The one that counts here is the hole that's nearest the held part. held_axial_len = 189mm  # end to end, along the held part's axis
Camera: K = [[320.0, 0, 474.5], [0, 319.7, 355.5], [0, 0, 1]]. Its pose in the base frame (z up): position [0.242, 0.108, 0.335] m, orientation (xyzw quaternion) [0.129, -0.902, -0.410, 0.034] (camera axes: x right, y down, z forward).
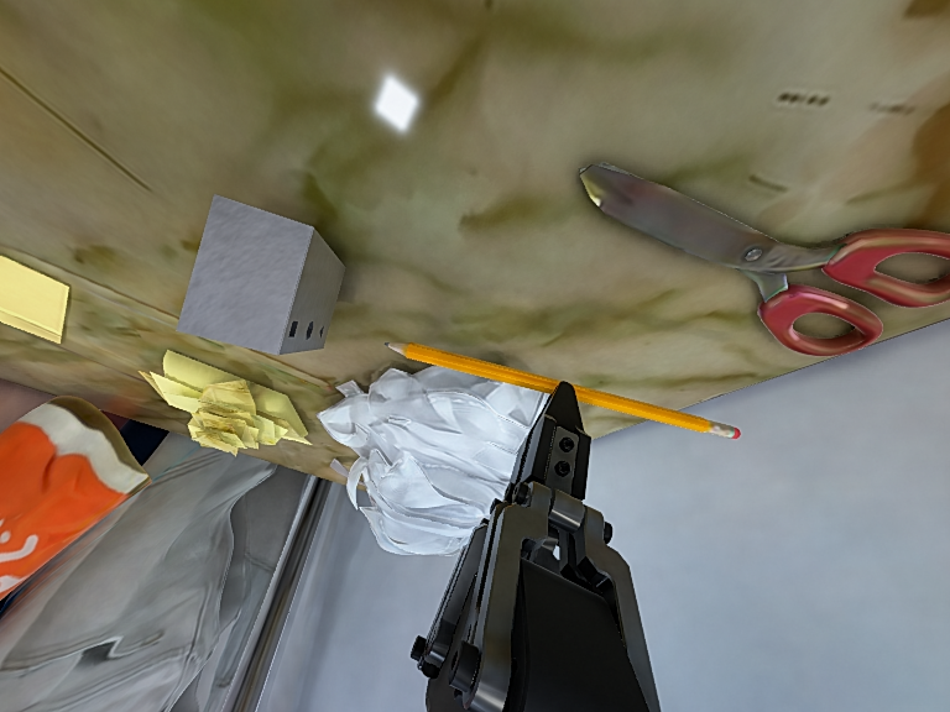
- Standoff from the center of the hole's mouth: 32.8 mm
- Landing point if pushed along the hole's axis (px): [311, 324]
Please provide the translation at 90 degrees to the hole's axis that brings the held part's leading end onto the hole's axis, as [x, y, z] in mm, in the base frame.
[0.2, 2.2, 2.0]
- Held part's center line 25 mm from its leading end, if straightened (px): [435, 357]
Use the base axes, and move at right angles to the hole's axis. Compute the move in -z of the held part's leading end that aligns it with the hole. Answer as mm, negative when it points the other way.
-2.0
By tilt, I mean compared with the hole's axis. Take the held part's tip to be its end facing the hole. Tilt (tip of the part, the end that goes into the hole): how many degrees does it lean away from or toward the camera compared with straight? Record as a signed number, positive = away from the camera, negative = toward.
7.5°
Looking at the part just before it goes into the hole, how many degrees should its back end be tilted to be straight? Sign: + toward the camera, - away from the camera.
-7.5°
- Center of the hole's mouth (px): [309, 330]
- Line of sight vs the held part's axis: 80.0 deg
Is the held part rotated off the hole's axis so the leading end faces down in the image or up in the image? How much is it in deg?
0.5 deg down
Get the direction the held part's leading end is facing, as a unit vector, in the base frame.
[1.00, 0.02, -0.08]
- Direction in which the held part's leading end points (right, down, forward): [-0.96, -0.25, -0.10]
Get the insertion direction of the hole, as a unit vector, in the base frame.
[1.00, -0.09, 0.00]
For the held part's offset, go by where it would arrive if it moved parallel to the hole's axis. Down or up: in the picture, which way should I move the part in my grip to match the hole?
down
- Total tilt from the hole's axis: 7.5 deg
